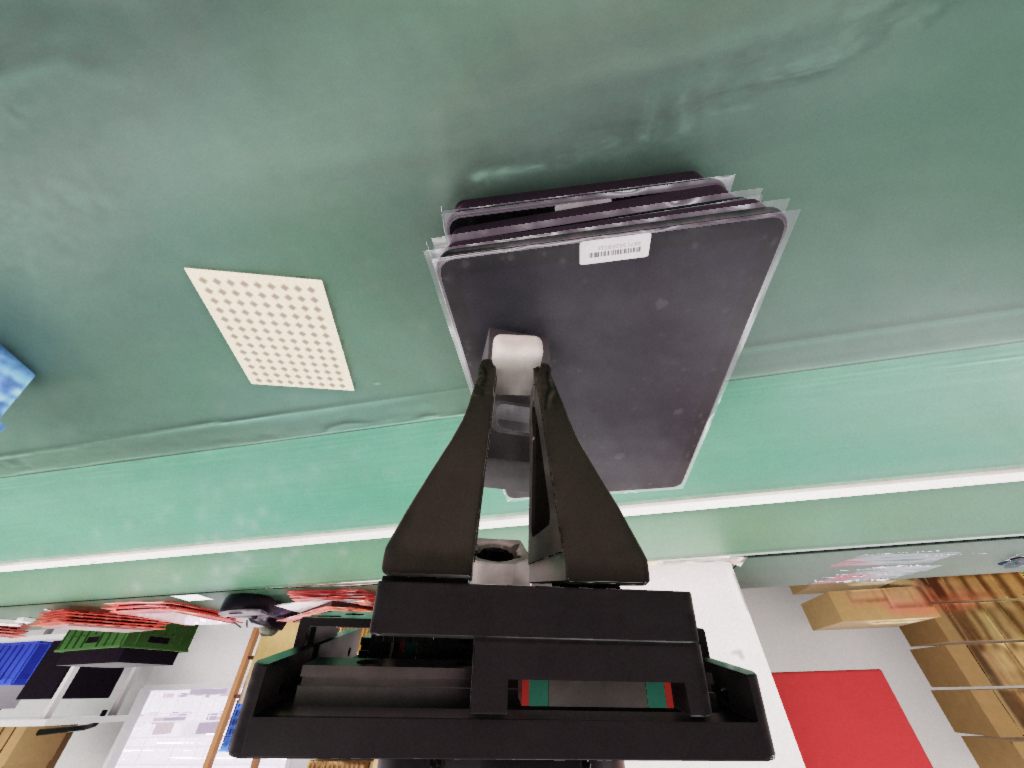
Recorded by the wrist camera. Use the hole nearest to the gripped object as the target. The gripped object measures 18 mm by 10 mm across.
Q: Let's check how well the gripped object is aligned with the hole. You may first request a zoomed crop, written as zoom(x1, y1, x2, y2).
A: zoom(410, 320, 540, 450)
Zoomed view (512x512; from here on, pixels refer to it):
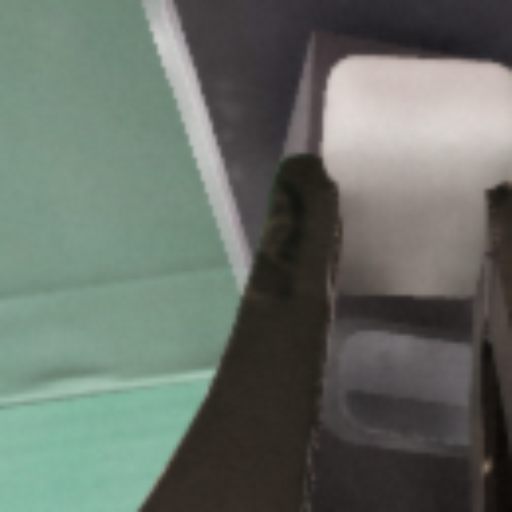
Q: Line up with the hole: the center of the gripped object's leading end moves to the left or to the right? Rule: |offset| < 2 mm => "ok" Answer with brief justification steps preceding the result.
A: Leading end at (401, 270), hole at (435, 389)
Gap along the axis ≈ 16.1 mm
Pushed straight in, it lands at (367, 360)
Its miss has a component of 73.9 px to the left
Scale that way ≈ 8.98 px/mm
Offset = 73.9 / 8.98 = 8.2 mm
Answer: Right
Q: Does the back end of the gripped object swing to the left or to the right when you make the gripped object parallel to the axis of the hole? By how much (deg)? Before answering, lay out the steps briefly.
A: Leading end at (401, 270)
20 mm back along its center line: (421, 130)
If it were straight, that would be at (451, 135)
The difference has a component of 29.2 px to the left
At about 10.76 px/mm, that's 29.2 / 10.76 = 2.7 mm
Its back end leans asin(2.7 / 20) = 8° that way, so its leading end points to the right
Answer: Right, 8°
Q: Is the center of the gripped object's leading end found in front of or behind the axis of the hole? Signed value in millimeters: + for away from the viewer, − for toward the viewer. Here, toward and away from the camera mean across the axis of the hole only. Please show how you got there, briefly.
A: Leading end at (401, 270), hole at (435, 389)
Gap along the axis ≈ 16.1 mm
Pushed straight in, it lands at (367, 360)
Its miss has a component of 0.8 px away from the viewer
Scale that way ≈ 7.1 px/mm
Offset = 0.8 / 7.1 = 0.1 mm
Answer: 0.1
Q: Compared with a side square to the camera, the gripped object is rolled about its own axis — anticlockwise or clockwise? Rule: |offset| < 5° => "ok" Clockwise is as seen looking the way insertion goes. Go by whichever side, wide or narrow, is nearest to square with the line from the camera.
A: Anticlockwise
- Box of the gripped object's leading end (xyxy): [318, 235, 484, 306]
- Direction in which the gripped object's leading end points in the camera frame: [-0.10, 0.66, 0.75]
